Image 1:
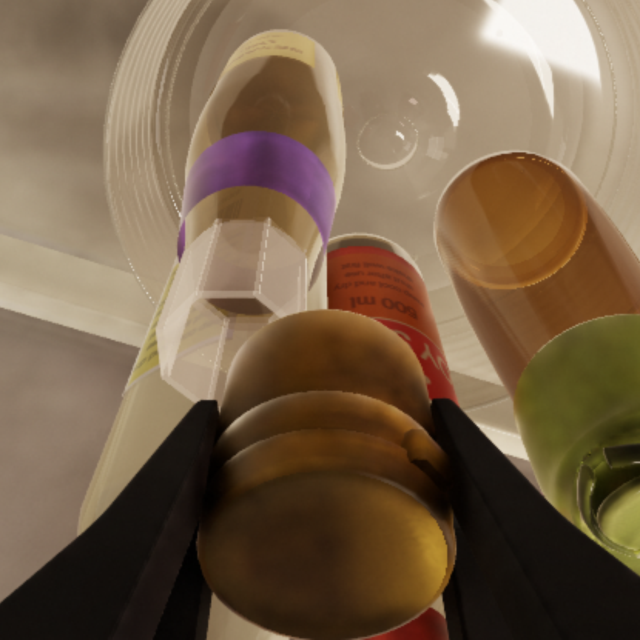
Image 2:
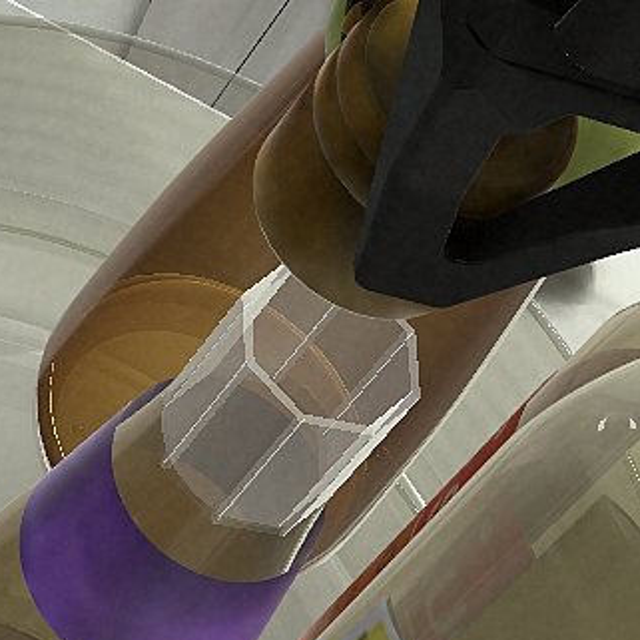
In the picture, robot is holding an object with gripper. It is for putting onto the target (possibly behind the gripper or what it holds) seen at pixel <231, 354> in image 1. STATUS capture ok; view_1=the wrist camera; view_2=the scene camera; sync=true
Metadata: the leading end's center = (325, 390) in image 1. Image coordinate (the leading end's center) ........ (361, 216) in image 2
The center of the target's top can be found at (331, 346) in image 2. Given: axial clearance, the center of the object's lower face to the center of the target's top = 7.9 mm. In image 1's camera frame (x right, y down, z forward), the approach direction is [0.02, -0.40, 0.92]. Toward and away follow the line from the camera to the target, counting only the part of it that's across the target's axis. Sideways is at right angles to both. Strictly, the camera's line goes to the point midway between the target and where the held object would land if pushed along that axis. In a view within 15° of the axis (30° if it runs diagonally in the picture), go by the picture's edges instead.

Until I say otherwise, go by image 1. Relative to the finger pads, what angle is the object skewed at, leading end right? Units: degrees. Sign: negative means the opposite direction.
1.2

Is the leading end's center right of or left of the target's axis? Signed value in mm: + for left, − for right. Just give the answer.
-17
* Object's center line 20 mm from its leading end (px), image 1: (325, 481)
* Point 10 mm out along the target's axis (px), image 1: (224, 390)
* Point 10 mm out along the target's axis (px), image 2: (362, 309)
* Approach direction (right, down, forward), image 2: [-0.41, 0.47, 0.78]
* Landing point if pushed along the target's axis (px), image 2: (337, 245)
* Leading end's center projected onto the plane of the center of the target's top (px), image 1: (325, 361)
